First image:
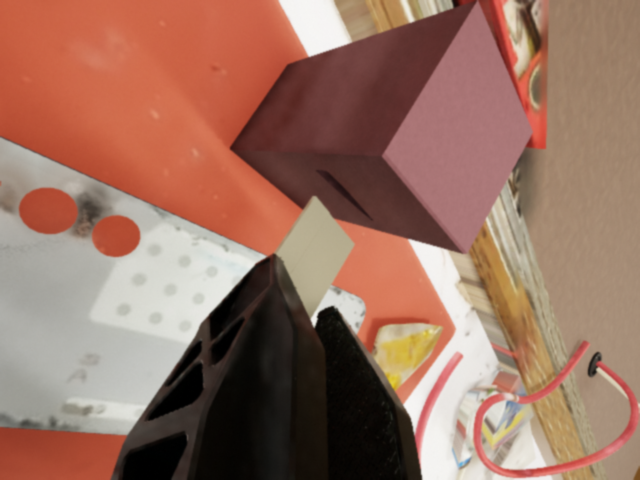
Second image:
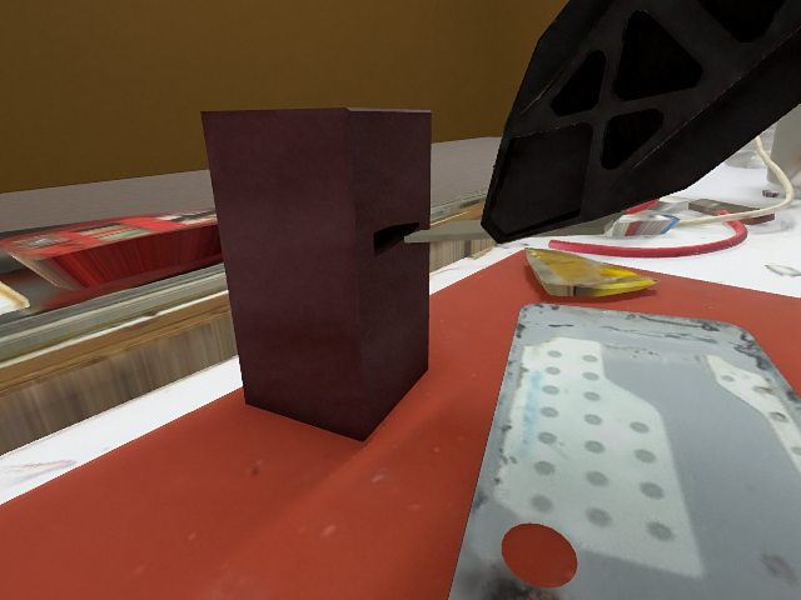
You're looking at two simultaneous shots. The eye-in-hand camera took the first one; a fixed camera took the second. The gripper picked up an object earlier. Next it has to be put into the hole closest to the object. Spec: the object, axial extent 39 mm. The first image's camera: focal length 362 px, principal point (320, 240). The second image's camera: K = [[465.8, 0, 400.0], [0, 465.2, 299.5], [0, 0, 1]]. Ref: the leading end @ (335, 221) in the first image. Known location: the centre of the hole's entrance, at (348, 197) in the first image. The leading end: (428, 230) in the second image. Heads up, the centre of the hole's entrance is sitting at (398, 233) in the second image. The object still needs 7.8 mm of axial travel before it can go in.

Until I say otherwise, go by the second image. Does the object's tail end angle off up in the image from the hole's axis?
yes
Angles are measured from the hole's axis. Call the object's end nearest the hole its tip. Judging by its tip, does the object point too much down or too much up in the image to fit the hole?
down
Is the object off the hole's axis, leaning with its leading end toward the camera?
no
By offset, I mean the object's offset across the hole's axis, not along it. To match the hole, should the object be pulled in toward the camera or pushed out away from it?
Pushed out
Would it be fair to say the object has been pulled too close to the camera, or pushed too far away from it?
pulled
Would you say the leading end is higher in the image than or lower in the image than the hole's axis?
higher
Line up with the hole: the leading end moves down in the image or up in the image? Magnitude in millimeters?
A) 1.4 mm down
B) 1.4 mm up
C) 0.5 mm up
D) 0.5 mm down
A
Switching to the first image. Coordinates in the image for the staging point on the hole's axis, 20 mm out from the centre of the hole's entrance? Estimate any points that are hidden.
(309, 260)
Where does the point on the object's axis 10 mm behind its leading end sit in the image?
(316, 252)
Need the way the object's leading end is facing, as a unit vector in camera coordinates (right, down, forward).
[0.50, -0.79, 0.36]
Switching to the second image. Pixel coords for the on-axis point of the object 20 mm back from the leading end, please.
(513, 225)
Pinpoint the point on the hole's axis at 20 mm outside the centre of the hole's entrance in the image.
(482, 242)
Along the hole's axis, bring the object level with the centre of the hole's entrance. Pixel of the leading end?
(397, 227)
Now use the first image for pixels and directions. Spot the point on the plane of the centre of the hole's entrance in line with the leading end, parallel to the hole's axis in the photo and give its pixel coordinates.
(350, 196)
